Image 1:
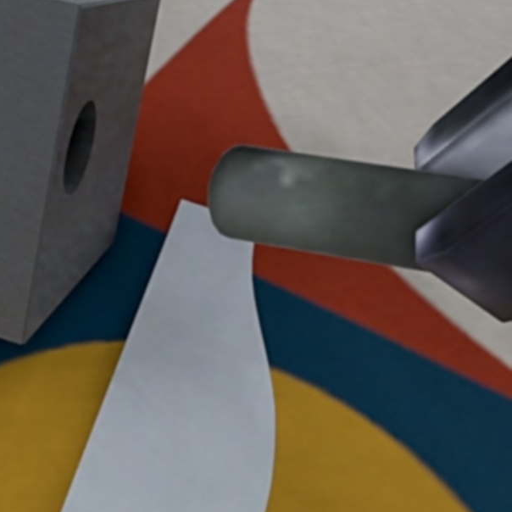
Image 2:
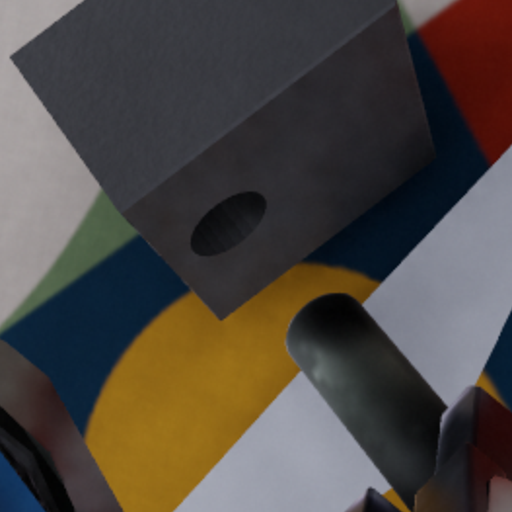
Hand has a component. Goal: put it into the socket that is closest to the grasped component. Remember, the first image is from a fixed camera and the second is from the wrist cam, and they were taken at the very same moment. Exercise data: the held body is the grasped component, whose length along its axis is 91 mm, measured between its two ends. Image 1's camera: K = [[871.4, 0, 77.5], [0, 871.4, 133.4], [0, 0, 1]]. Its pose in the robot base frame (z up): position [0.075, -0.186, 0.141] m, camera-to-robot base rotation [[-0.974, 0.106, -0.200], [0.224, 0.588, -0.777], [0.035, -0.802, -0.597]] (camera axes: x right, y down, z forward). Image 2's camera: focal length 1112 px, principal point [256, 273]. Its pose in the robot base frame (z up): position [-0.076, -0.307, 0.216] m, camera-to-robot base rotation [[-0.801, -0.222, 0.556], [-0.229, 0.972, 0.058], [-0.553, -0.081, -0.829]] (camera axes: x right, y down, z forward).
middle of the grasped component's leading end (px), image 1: [208, 187]
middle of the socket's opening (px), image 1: [80, 147]
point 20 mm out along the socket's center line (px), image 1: [191, 176]
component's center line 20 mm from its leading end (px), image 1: [329, 206]
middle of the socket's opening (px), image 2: [228, 224]
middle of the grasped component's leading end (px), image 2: [310, 311]
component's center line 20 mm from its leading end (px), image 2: [376, 393]
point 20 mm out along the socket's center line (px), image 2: [289, 303]
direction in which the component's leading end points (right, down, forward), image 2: [-0.53, -0.67, 0.52]
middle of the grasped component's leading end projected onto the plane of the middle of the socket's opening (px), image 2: [240, 221]
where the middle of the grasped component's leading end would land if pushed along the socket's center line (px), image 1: [82, 155]
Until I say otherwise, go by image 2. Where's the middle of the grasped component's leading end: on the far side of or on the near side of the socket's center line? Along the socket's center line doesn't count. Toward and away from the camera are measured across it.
far side
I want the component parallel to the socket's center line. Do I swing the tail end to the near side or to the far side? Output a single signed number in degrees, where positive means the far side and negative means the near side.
5
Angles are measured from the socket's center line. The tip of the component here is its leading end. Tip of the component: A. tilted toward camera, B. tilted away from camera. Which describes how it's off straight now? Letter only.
B
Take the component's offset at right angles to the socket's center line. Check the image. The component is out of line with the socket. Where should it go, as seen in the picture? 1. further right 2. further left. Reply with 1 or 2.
2
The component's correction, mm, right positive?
-2.1 mm
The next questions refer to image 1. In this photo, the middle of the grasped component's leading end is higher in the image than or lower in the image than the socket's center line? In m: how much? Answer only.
0.0011 m lower
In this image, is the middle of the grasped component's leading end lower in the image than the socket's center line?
yes
